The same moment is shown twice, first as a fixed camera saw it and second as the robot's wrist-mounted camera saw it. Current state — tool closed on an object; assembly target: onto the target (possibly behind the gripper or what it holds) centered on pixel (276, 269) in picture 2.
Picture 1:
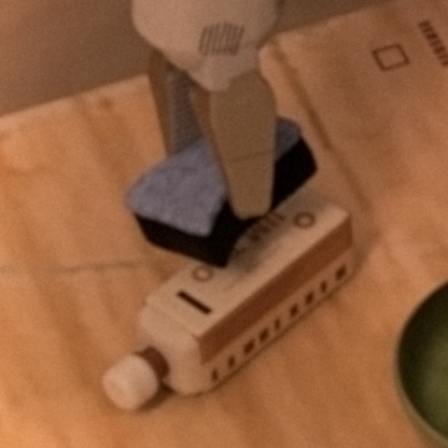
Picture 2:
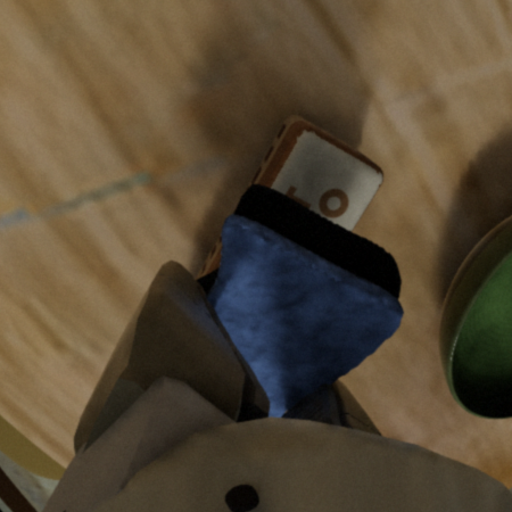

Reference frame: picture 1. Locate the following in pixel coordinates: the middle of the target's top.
(247, 254)

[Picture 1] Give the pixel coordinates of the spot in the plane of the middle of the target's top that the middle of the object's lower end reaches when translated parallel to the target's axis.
(236, 247)

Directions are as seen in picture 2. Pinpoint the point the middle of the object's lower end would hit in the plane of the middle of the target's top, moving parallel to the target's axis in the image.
(260, 262)

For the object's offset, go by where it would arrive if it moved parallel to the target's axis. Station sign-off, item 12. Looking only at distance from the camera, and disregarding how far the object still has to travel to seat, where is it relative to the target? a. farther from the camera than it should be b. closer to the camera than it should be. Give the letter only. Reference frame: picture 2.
b

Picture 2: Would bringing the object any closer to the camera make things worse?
Yes

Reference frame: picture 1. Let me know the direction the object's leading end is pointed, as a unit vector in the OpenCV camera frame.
[0.31, 0.67, 0.68]

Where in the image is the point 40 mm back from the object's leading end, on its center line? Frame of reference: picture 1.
(211, 164)

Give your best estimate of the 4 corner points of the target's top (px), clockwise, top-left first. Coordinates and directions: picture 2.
(305, 132), (384, 177), (252, 374), (180, 345)

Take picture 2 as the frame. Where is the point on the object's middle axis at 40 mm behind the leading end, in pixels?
(243, 354)

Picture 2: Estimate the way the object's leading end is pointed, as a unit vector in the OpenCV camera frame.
[0.26, -0.33, 0.91]

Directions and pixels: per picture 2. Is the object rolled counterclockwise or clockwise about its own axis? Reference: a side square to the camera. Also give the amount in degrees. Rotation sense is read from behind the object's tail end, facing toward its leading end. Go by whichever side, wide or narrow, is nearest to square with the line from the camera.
Clockwise, 11°

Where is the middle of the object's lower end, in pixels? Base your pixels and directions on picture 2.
(265, 300)

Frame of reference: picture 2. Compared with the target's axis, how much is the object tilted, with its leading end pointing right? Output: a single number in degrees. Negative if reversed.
16

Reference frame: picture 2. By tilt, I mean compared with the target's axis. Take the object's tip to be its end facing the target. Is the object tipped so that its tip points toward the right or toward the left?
Its tip points toward the right.

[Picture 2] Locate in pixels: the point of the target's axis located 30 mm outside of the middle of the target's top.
(281, 297)

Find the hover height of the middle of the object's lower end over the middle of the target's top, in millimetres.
40 mm

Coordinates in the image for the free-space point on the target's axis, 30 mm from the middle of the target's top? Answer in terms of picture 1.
(244, 223)

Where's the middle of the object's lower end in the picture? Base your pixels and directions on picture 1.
(232, 205)

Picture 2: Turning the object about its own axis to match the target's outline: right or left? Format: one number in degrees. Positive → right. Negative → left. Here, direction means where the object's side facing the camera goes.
1

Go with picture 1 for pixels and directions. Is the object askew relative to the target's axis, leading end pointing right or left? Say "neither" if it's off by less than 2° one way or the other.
Right
